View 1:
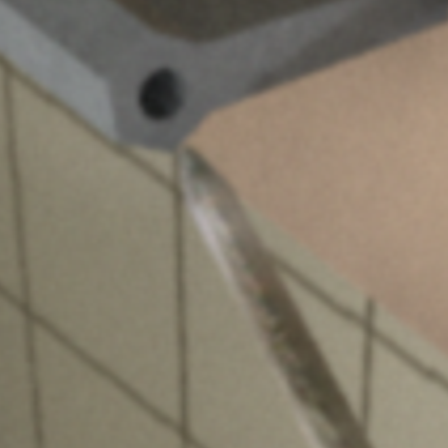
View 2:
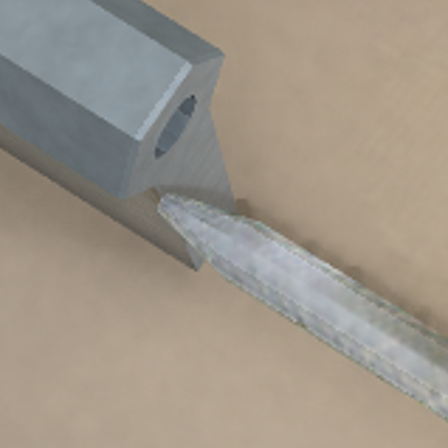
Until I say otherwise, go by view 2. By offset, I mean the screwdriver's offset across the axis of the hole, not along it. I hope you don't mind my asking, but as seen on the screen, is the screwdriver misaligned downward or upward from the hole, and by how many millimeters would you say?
Downward, 5.8 mm
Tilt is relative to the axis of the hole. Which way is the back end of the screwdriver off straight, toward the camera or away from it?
Toward the camera, by 19°.
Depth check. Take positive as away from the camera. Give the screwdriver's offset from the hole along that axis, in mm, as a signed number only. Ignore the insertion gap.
-1.0
